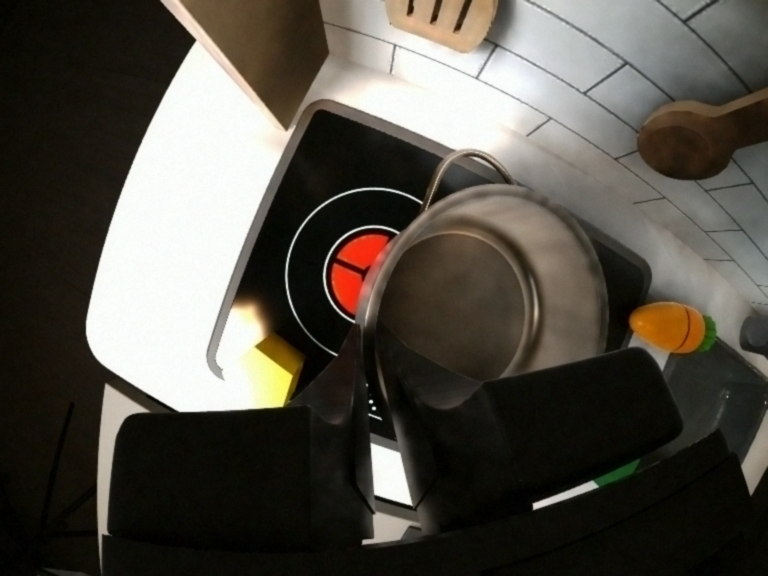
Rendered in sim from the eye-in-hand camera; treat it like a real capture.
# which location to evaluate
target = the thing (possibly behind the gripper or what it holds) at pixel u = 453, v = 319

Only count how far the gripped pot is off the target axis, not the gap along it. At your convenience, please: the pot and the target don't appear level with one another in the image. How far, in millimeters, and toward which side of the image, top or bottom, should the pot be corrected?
Toward the bottom, 5 mm

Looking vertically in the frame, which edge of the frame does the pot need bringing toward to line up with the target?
The bottom edge

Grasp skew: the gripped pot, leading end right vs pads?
No

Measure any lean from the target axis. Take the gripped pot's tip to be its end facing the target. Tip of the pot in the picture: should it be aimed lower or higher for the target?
higher

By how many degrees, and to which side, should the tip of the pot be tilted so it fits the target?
13° to the right

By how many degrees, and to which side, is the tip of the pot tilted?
13° to the left
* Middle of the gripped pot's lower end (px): [455, 320]
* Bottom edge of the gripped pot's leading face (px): [452, 410]
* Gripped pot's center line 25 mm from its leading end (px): [478, 326]
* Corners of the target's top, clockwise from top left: [316, 106], [648, 272], [549, 485], [212, 364]
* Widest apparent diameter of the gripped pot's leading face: 190 px
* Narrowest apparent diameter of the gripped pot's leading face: 168 px
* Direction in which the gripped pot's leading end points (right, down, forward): [-0.26, -0.05, 0.96]
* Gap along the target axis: 32 mm
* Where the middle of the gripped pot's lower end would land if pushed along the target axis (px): [444, 311]
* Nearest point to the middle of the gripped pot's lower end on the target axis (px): [466, 328]
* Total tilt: 13°
